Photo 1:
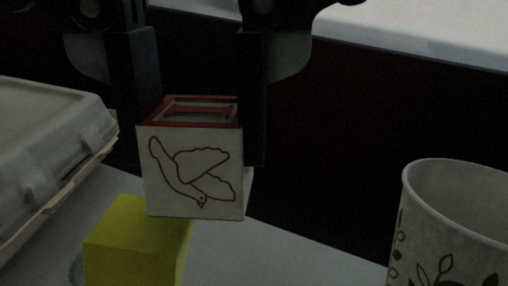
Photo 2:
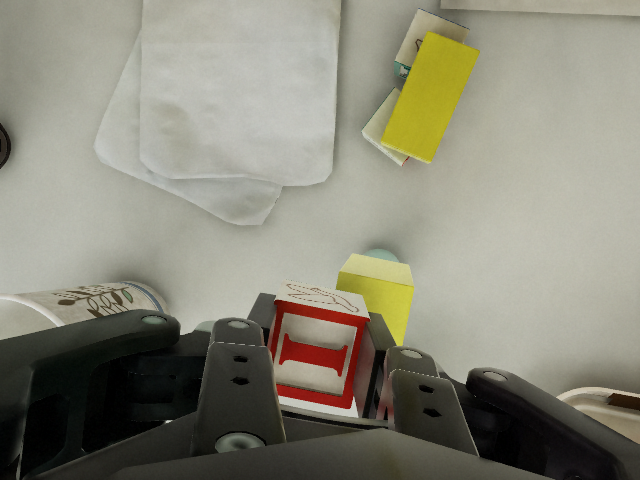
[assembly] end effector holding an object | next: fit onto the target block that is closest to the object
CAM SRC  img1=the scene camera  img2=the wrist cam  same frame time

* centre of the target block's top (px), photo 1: (144,221)
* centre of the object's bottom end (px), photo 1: (205,193)
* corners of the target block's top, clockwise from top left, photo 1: (119,192), (197,204), (176,258), (80,242)
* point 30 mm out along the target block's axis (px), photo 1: (146,140)
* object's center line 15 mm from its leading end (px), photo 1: (202,153)
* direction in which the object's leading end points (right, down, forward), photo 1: [0.01, 0.92, 0.40]
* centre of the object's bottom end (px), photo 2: (314,325)
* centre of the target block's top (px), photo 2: (369,315)
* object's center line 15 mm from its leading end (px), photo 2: (314,339)
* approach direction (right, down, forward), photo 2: [0.14, -0.09, 0.99]
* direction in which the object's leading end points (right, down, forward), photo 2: [0.01, -0.13, 0.99]
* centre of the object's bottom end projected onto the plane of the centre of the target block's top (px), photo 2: (319,318)
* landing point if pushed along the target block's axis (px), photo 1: (202,221)
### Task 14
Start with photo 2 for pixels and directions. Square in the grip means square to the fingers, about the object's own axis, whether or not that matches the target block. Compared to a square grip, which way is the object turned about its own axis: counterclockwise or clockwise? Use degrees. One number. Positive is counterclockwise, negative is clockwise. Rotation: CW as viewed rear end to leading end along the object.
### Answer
-1
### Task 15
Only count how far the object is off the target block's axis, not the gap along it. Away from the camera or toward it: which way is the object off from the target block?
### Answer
away
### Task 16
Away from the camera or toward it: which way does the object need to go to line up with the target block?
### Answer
toward
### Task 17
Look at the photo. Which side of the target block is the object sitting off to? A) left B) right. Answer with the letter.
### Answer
A
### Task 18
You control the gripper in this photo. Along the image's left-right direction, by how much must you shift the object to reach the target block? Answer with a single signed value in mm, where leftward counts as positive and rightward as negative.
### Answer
-17.7 mm
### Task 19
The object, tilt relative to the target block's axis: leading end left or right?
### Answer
left
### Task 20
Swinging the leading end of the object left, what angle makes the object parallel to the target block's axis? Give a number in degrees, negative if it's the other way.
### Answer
-8
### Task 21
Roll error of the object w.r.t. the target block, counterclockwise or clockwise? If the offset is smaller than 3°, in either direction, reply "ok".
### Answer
ok
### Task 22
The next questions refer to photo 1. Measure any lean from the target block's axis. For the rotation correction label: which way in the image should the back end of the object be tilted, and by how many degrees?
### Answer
Right, 8°
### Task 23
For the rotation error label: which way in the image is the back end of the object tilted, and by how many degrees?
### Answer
Left, 8°
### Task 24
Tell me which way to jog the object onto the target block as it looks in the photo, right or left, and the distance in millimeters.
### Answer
Left, 19.3 millimeters
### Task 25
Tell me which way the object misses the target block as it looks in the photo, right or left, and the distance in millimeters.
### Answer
Right, 19.3 millimeters
